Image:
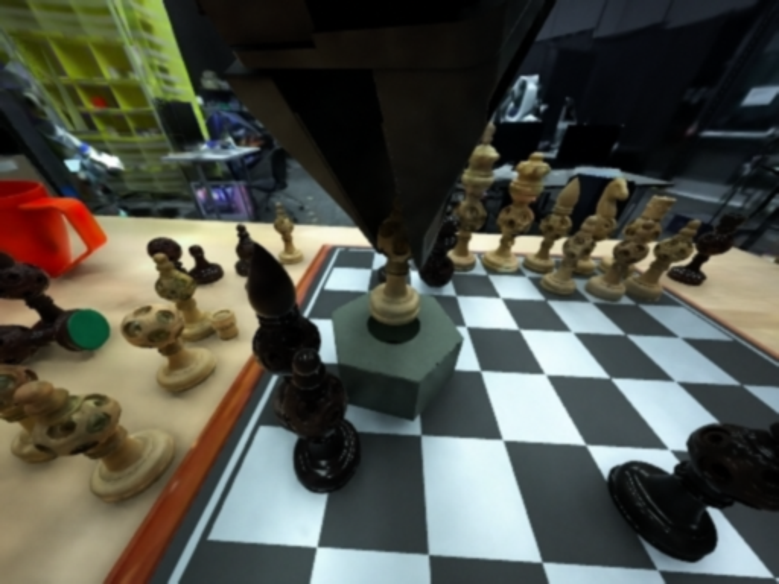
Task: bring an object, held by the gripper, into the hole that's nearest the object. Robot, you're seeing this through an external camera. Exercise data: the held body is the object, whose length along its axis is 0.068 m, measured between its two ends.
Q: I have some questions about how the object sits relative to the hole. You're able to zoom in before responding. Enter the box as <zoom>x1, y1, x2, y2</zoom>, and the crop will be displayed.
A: <zoom>290, 180, 470, 360</zoom>
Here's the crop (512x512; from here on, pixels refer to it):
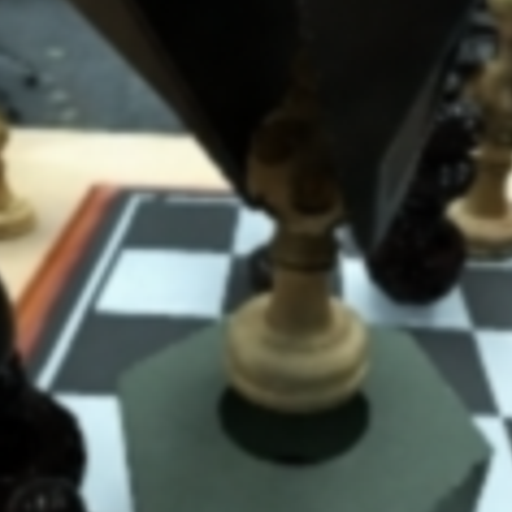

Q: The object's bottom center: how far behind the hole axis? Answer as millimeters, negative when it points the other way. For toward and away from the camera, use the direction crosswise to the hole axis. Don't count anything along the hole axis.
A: 6.8

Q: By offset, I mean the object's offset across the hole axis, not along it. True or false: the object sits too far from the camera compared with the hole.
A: True

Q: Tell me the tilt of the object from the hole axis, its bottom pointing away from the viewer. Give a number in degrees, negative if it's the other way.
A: 0

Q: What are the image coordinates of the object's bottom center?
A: (296, 367)

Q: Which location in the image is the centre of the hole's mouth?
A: (295, 408)

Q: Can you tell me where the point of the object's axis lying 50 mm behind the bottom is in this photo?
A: (313, 121)

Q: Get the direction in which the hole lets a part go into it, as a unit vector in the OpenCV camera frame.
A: [-0.03, 0.81, 0.58]

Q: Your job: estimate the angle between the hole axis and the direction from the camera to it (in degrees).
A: 47 degrees

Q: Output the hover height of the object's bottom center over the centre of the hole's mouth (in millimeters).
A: 4.7 mm

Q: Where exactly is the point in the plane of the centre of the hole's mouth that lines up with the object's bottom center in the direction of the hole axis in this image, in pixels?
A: (295, 385)

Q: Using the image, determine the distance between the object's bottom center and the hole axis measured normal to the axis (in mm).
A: 6.8 mm
